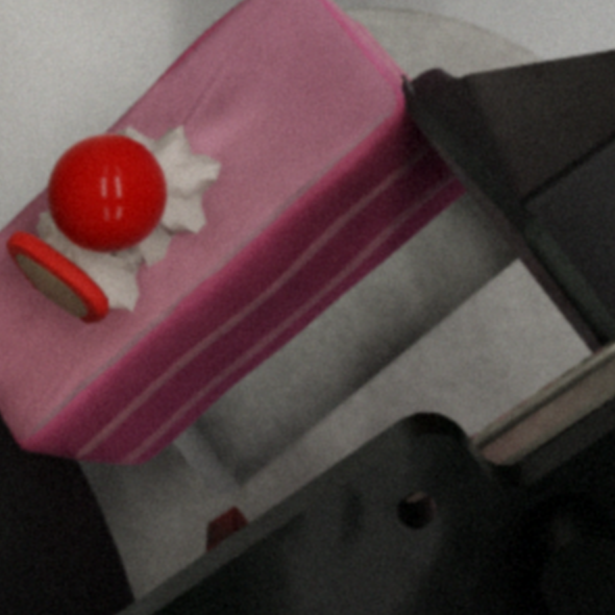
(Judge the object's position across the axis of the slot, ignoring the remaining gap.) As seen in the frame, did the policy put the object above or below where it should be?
Below
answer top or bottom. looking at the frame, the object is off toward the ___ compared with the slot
bottom
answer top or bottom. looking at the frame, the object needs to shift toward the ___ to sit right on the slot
top
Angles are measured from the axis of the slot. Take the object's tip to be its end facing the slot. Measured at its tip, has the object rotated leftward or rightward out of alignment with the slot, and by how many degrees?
Rightward, 4°
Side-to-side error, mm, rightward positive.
2.2 mm
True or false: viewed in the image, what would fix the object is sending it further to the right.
False
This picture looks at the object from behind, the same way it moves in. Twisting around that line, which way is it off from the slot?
Clockwise.
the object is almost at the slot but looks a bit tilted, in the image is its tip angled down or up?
its tip is angled up.
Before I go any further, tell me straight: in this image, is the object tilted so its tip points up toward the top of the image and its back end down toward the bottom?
Yes
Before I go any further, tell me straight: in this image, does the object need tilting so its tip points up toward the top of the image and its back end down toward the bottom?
No
